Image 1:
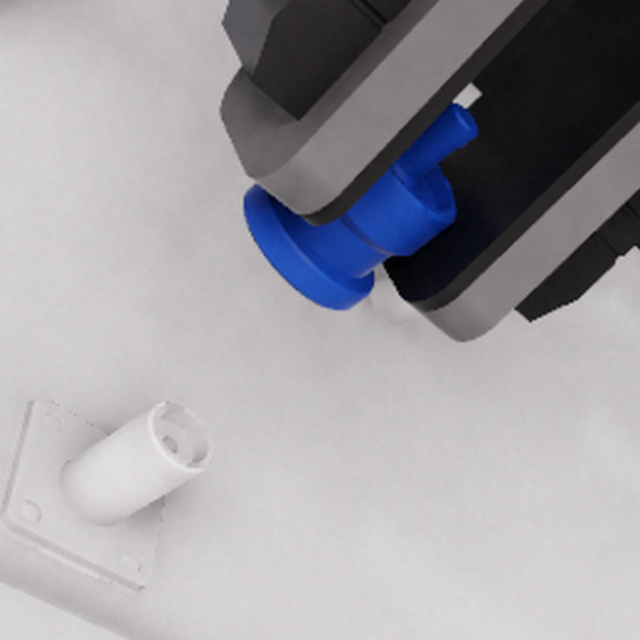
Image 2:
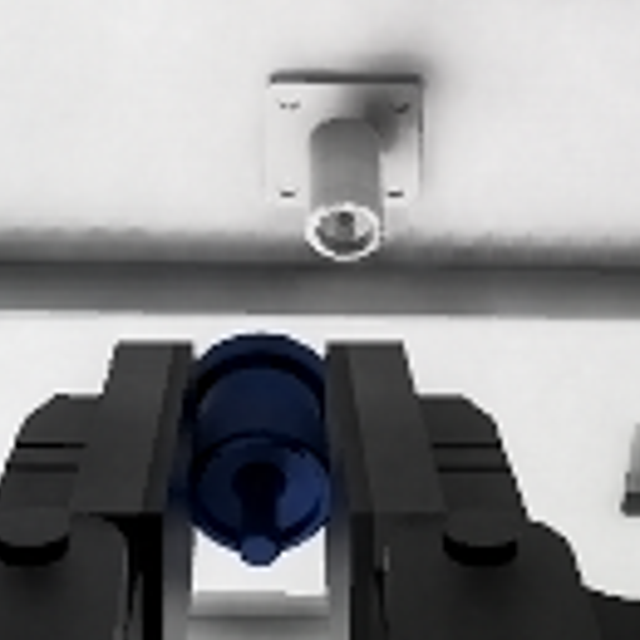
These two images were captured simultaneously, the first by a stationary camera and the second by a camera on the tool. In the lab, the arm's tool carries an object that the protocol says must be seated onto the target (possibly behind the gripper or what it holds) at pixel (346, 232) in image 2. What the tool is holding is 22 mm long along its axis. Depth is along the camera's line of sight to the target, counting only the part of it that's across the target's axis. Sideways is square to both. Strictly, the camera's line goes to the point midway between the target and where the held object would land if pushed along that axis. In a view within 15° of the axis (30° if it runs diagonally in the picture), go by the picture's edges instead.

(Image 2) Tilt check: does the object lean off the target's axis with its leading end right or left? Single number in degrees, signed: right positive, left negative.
-1.0
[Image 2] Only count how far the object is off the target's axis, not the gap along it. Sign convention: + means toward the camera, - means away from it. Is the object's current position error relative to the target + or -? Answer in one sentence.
The error is +.
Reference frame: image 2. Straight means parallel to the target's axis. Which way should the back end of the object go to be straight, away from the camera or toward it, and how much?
Away from the camera, 10.0 degrees.
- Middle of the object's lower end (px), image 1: [298, 251]
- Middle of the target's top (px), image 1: [184, 436]
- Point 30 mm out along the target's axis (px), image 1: [387, 309]
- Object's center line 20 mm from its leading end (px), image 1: [453, 127]
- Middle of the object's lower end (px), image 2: [260, 394]
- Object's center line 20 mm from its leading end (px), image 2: [259, 538]
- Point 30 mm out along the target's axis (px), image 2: [353, 445]
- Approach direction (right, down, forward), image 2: [0.00, -0.54, 0.84]
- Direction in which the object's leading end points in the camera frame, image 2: [-0.02, -0.39, 0.92]
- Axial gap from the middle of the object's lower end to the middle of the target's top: 26.7 mm
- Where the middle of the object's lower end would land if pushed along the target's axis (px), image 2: [264, 209]
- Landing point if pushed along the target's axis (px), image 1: [118, 372]
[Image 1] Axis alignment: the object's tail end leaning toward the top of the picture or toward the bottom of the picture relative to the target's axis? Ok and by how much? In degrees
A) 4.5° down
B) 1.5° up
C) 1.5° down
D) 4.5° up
D
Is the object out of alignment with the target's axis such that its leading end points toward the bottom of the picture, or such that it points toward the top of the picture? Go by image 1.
Down
